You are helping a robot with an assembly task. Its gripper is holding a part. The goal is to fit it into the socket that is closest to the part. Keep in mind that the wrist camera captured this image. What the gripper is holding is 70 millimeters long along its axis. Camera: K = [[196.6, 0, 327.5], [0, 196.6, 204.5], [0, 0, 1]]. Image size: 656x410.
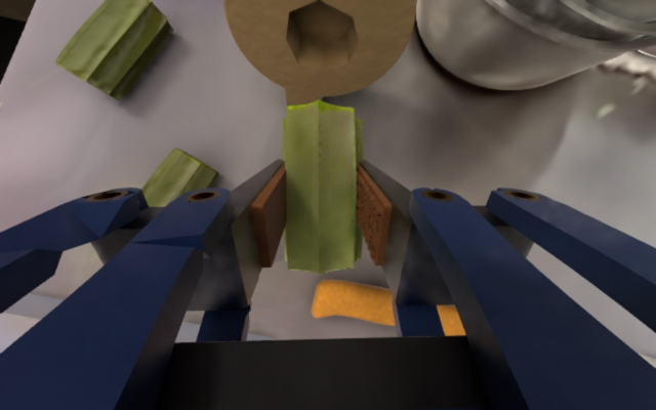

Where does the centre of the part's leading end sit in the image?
[320, 118]

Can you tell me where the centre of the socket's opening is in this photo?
[321, 42]

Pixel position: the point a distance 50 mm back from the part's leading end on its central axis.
[321, 220]

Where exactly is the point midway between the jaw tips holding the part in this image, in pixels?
[321, 181]

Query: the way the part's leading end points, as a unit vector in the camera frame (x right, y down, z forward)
[0.00, -1.00, -0.02]

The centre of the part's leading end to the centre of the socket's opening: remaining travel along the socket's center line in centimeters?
5.19 cm

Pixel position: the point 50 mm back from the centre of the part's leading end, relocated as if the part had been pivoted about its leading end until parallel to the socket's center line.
[319, 221]

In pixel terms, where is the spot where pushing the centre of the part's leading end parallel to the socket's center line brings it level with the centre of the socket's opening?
[322, 21]

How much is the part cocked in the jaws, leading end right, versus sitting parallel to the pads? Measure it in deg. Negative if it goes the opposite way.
0

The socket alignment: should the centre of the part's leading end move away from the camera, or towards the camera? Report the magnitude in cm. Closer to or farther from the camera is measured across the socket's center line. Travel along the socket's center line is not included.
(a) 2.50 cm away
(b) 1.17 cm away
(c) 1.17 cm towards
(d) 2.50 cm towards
b

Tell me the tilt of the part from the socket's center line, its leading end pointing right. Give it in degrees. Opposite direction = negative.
-1

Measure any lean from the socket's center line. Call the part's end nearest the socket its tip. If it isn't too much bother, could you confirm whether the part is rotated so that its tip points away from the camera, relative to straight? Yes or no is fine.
No

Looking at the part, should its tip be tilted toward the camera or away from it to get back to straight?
away
